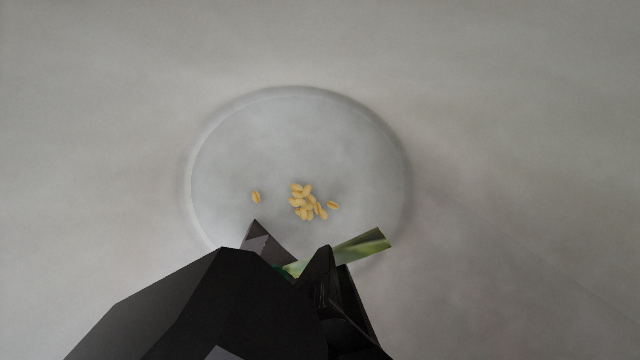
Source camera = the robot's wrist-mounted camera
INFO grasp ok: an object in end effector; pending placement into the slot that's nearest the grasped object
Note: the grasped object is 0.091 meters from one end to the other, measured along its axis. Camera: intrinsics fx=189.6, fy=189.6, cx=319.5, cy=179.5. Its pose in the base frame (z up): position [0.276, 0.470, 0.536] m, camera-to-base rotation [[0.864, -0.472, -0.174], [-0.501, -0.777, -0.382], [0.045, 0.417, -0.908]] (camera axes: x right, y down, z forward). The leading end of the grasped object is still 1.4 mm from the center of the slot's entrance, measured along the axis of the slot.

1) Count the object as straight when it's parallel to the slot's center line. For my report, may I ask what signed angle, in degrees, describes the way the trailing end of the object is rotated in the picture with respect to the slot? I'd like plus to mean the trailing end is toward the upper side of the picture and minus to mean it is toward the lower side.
+10°
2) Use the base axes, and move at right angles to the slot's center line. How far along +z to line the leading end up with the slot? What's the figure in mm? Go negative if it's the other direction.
6.4
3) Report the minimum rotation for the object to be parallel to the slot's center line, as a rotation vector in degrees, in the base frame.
[1, -10, -3]
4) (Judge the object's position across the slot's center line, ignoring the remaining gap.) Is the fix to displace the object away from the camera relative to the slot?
No
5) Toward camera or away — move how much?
9.4 mm toward the camera.
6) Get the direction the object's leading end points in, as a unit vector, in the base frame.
[-0.99, -0.06, -0.14]
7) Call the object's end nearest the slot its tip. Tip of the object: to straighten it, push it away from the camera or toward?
Away
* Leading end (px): [288, 271]
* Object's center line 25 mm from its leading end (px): [311, 262]
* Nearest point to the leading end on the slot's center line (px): [281, 274]
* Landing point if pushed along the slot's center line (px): [287, 271]
